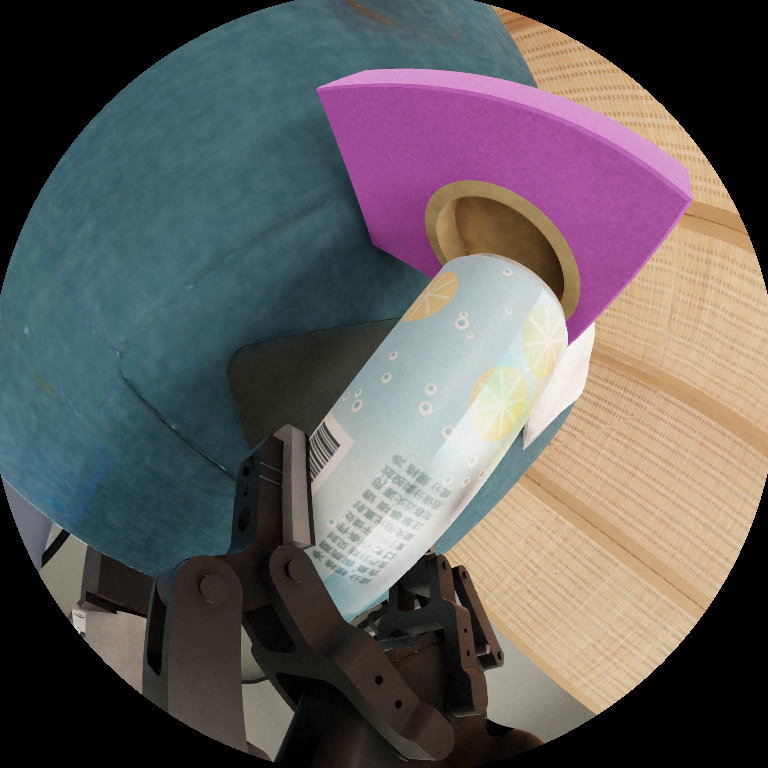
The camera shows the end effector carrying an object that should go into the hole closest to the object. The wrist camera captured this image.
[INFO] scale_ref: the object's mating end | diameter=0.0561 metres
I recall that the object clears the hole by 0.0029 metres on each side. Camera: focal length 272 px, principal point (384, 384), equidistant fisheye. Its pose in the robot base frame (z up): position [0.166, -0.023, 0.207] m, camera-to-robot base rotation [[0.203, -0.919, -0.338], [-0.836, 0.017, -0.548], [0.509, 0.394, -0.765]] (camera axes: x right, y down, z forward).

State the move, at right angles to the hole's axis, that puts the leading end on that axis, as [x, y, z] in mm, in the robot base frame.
[5.7, 7.4, -10.9]

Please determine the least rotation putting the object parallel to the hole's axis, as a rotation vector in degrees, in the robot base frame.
[-1, -2, -4]

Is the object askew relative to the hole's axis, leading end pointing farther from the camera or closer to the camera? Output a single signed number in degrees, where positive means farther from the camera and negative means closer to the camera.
-1

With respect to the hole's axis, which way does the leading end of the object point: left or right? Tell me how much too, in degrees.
left, 4°

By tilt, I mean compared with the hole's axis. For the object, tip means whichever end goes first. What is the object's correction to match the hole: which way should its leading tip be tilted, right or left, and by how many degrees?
Right, 4 degrees

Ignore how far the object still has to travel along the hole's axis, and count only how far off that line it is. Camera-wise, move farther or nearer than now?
Farther

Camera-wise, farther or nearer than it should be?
Nearer

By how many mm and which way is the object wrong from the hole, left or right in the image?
14 mm right

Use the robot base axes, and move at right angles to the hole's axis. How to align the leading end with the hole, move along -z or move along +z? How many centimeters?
-z, 1.1 cm

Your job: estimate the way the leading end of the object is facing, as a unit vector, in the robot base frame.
[0.83, -0.56, -0.04]
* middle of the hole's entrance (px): (495, 262)
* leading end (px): (509, 301)
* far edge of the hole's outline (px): (474, 292)
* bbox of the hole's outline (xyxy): [436, 196, 563, 317]
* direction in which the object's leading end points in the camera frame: [0.62, -0.79, 0.06]
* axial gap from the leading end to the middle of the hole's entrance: 1.2 cm
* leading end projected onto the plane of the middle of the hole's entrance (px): (523, 284)
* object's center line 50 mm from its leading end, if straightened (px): (427, 398)
